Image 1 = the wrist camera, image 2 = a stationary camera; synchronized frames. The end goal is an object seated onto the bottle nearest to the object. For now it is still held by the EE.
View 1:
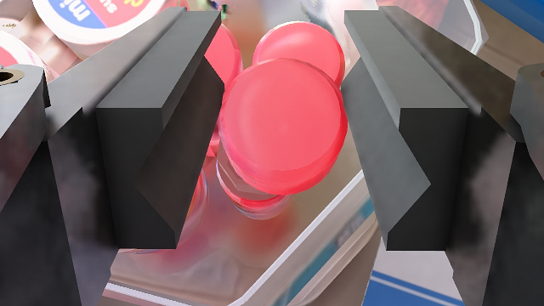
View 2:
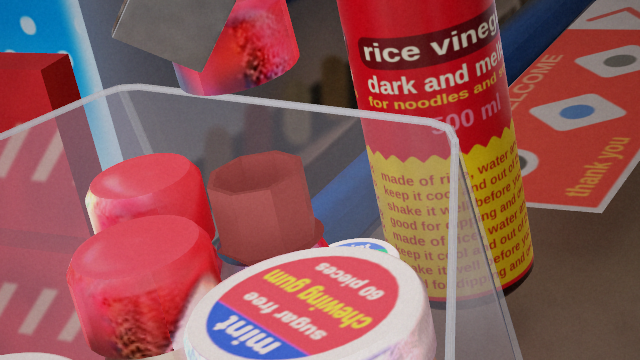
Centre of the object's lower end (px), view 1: (282, 138)
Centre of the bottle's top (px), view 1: (255, 148)
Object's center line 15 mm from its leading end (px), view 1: (282, 120)
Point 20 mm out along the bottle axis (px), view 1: (253, 132)
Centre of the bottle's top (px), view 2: (254, 172)
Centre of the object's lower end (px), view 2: (239, 70)
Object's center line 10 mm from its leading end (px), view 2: (228, 30)
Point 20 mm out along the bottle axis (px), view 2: (235, 94)
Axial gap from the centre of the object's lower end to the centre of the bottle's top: 23.0 mm
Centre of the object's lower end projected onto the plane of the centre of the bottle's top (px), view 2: (260, 158)
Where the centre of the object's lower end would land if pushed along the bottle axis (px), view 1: (280, 156)

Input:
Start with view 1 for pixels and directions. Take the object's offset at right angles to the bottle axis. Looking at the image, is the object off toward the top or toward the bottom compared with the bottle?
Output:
It's off toward the bottom of the image.

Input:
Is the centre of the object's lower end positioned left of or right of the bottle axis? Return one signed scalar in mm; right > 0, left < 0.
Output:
7.4

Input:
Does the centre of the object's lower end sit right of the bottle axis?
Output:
Yes

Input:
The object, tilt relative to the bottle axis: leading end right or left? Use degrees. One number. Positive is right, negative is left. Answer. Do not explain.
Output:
1

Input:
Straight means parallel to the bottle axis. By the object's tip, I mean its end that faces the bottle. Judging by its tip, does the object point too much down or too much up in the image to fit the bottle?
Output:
down

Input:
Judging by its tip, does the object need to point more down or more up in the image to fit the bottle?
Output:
up

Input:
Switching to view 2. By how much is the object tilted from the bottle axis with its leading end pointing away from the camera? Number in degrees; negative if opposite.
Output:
1
